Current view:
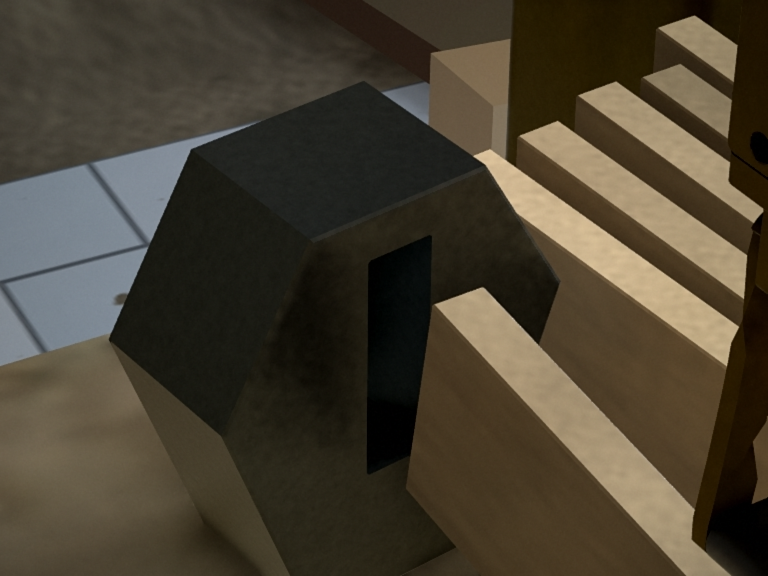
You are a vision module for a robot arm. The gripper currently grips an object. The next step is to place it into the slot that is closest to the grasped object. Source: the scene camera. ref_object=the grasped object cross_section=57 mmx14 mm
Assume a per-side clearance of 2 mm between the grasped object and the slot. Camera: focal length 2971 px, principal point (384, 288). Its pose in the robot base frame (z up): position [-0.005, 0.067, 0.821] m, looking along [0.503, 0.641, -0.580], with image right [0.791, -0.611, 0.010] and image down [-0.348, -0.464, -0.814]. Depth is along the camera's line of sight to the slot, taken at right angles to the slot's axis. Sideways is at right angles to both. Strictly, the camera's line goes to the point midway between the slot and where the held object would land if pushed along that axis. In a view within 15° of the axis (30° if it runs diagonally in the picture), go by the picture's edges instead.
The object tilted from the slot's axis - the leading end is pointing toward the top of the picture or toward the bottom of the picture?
Up
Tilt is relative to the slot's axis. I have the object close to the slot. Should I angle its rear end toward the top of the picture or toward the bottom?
Top
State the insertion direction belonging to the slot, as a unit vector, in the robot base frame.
[0.00, 1.00, 0.00]
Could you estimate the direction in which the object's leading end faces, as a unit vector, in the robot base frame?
[0.08, 0.99, 0.13]
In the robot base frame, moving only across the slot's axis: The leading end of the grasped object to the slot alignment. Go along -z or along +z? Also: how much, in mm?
1.0 mm +z
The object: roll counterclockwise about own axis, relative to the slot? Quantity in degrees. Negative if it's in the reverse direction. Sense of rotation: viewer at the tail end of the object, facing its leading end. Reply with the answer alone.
-1
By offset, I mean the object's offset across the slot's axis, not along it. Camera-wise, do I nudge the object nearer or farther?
nearer
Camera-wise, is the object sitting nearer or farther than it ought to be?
farther
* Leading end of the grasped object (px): (442, 389)
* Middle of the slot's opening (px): (398, 357)
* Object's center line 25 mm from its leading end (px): (505, 458)
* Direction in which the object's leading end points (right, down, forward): [-0.54, -0.59, 0.60]
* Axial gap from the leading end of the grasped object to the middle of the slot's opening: 14.4 mm
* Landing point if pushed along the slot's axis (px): (403, 358)
